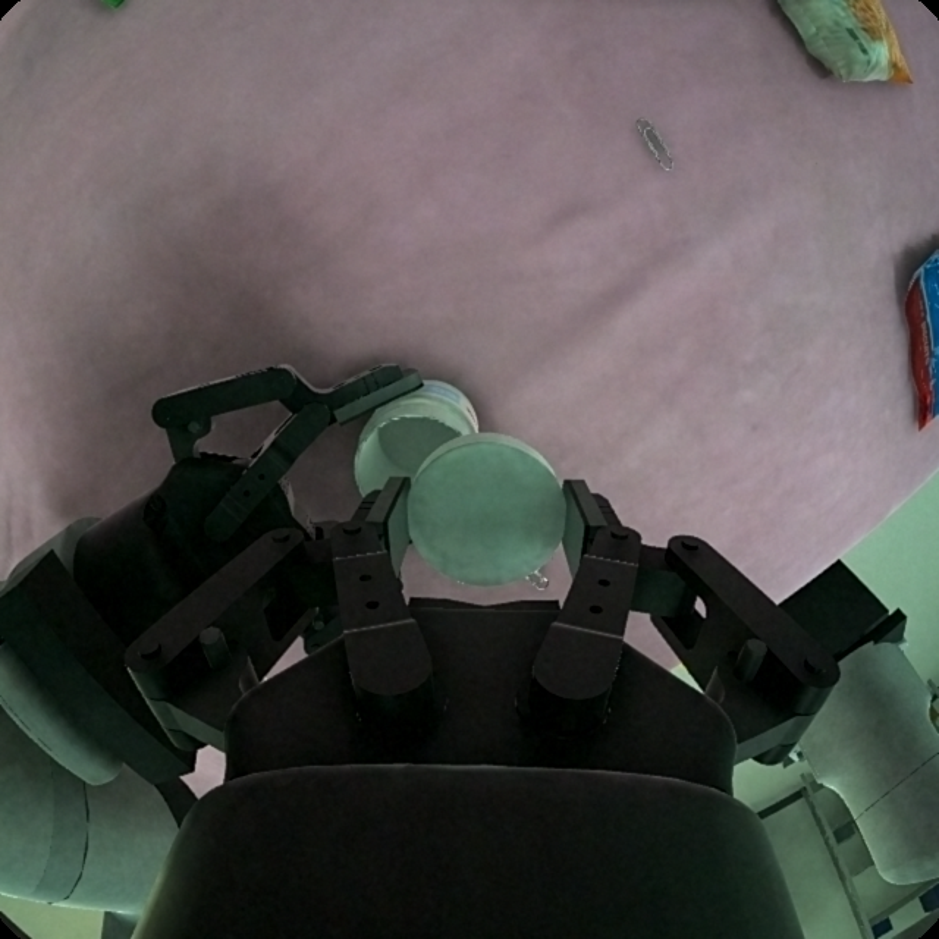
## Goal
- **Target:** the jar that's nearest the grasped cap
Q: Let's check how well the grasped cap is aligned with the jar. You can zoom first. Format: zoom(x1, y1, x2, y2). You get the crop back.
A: zoom(200, 150, 660, 610)
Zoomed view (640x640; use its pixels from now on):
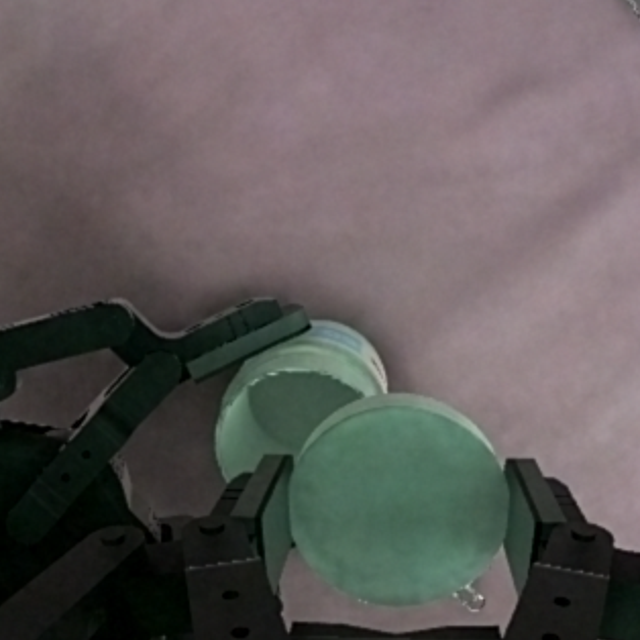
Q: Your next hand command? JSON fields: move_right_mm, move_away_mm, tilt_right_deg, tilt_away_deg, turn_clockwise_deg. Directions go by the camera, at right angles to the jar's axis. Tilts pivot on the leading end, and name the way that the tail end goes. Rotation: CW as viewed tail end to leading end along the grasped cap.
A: {"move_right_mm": -26.8, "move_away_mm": -7.5, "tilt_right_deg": 4, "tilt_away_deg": 4, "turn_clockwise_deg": 0}
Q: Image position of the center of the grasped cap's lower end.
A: [397, 492]
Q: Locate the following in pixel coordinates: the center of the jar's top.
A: [297, 448]
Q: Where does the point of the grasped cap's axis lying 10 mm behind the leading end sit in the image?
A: [396, 509]
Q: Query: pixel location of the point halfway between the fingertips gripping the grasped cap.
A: [398, 496]
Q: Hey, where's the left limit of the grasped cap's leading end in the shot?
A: [293, 483]
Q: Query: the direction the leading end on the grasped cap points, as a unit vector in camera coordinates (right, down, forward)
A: [0.05, -0.35, 0.94]
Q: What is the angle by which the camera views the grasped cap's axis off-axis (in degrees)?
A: 24.8°
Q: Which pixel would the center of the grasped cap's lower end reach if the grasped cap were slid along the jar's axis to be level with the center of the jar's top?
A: [396, 478]
